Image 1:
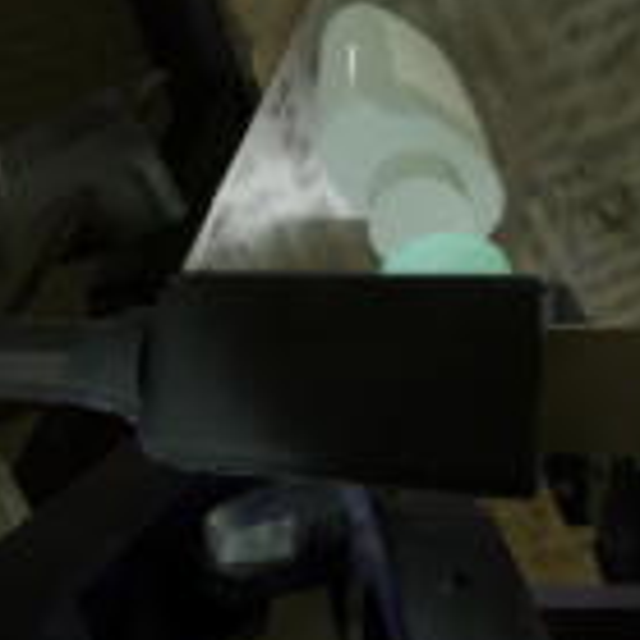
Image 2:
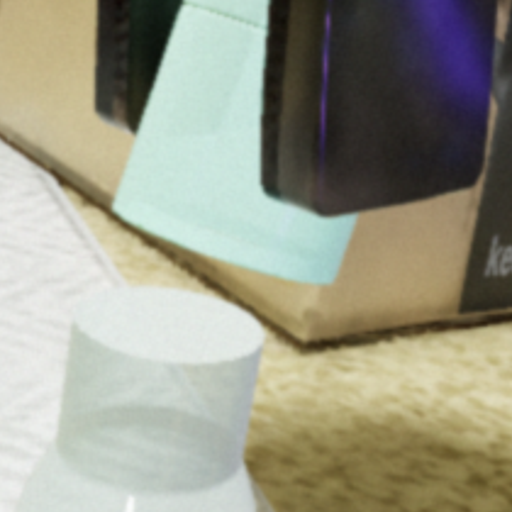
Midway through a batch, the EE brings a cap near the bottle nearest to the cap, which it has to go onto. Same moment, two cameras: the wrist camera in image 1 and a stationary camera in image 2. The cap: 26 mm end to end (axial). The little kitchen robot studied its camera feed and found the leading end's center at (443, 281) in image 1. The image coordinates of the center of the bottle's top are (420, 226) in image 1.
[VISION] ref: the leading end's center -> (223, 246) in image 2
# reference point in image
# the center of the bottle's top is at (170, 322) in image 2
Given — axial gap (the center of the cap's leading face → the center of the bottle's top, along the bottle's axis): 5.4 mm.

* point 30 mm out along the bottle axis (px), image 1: (436, 311)
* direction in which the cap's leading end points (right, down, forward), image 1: [0.00, -0.67, 0.74]
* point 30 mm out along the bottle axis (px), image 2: (218, 3)
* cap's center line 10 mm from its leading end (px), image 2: (257, 149)
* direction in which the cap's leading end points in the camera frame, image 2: [-0.34, 0.94, 0.06]
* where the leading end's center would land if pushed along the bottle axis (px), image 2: (215, 297)
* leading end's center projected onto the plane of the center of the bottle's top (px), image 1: (440, 267)

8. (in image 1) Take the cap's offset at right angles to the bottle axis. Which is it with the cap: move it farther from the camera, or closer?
Move it closer to the camera, 9 mm.

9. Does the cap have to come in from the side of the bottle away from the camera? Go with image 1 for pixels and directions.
Yes

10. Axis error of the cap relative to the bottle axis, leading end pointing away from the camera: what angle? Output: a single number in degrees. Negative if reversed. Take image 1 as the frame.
-16

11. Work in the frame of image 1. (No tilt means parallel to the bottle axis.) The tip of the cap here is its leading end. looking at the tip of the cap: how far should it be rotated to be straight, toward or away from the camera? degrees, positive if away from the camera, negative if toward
+16°
